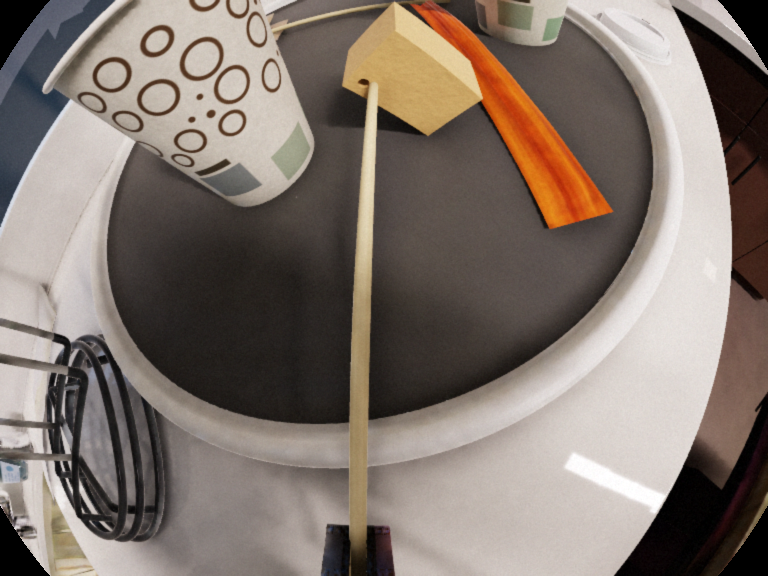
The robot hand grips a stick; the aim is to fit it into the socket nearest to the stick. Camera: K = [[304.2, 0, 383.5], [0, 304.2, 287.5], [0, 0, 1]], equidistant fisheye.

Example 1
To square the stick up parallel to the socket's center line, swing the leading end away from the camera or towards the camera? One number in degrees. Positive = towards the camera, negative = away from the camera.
-1.9
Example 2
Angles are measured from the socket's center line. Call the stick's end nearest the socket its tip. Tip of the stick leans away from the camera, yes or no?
No
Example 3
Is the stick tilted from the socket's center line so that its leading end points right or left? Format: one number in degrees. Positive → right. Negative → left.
0.5
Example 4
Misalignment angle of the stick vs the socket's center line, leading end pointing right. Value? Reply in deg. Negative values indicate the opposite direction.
0.5
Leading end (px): (373, 83)
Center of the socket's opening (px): (363, 83)
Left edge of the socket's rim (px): (357, 83)
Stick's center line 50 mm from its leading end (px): (367, 181)
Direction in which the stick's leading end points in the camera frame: [0.02, -0.97, 0.25]
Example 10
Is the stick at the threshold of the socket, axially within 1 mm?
Yes
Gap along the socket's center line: 0.3 mm
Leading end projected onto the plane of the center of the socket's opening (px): (373, 83)
